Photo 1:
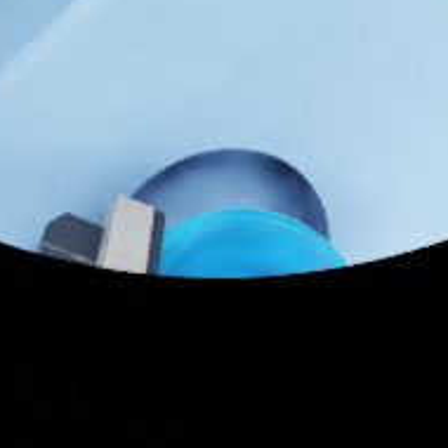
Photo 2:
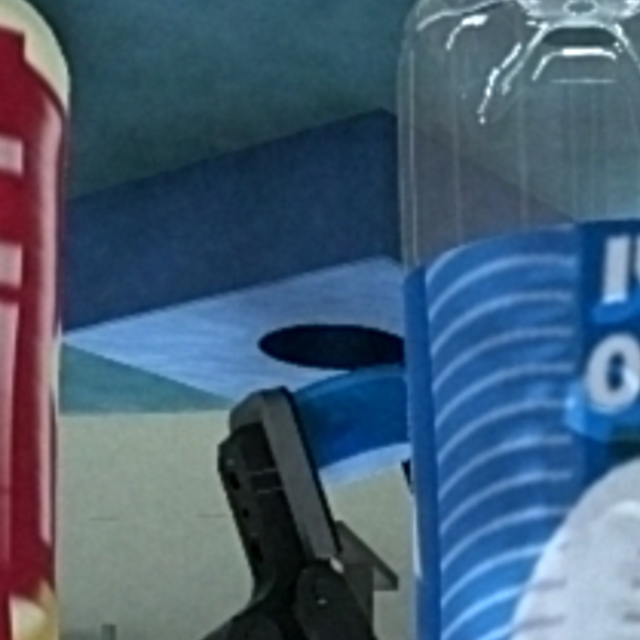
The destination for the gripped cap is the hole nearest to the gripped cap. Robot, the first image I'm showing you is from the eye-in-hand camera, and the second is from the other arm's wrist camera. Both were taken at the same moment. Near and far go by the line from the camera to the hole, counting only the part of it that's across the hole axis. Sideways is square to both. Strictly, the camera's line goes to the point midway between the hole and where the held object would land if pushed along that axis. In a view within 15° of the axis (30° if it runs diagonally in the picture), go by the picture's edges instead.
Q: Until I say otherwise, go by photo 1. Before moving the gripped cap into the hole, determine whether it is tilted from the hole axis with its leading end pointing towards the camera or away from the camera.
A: away
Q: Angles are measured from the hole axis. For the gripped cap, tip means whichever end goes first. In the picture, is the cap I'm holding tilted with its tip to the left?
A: No
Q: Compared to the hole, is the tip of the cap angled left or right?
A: Right.
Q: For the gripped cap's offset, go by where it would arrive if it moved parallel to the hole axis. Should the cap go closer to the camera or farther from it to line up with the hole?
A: Closer
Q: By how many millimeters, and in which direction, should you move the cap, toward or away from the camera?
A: 2.6 mm toward the camera
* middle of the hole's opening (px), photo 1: (216, 260)
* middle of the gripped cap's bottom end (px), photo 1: (241, 316)
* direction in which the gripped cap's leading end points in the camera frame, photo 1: [0.02, -0.48, 0.88]
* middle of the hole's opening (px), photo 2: (335, 347)
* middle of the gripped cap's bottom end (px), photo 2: (335, 390)
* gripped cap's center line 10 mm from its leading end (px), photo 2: (350, 433)
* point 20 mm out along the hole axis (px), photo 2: (335, 437)
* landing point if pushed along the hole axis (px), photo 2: (335, 343)
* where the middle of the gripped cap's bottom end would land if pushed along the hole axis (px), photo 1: (216, 279)
